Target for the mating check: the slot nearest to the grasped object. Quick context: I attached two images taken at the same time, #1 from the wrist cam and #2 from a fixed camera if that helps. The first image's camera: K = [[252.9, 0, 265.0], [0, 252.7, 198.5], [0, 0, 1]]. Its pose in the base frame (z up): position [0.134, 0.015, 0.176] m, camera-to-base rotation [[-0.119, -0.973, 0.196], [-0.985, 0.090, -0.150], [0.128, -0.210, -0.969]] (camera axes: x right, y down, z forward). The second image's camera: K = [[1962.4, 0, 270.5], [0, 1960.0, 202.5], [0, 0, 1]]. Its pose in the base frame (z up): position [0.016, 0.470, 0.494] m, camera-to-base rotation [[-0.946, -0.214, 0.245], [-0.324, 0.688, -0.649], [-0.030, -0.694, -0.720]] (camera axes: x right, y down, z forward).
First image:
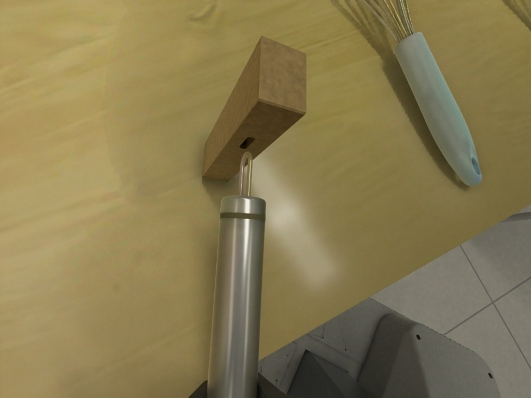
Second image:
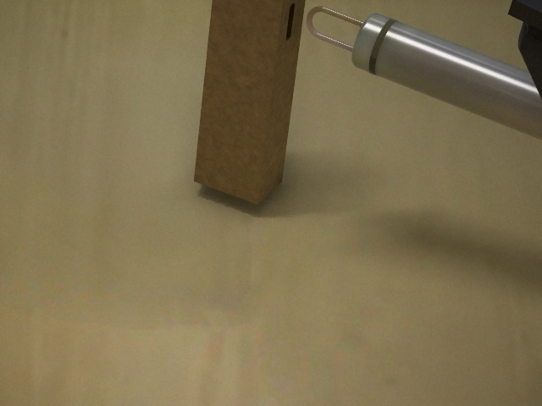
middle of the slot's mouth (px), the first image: [246, 143]
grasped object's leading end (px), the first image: [246, 152]
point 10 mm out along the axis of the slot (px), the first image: [245, 163]
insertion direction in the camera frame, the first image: [0.04, -0.98, 0.22]
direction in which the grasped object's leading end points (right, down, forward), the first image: [0.05, -0.99, 0.14]
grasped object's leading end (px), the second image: [306, 16]
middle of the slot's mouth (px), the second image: [290, 21]
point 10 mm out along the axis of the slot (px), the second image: [317, 30]
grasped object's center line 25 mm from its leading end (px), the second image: [374, 43]
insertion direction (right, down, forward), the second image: [-0.88, -0.32, 0.34]
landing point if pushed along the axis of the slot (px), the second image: [290, 11]
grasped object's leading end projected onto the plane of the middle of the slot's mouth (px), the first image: [247, 139]
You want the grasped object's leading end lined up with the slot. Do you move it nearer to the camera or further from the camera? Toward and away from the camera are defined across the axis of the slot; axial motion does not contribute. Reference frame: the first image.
further
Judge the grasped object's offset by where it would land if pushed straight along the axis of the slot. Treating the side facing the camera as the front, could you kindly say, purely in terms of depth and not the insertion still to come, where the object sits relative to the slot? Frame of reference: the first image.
In front of it
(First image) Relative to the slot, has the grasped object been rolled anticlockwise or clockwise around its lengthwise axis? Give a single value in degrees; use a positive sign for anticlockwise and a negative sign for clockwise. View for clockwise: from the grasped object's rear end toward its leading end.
-1
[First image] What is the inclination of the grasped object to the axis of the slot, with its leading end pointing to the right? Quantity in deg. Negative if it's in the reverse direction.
0
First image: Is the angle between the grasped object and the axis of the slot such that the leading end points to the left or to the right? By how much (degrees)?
0 degrees
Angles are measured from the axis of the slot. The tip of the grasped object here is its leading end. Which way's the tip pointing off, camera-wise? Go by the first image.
Toward the camera.
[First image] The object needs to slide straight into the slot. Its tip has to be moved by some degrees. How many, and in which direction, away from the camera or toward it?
5 degrees, away from the camera.
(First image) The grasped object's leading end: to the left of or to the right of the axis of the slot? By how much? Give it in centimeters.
0.03 cm right
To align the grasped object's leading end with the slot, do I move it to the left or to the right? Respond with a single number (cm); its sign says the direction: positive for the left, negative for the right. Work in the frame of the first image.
0.03
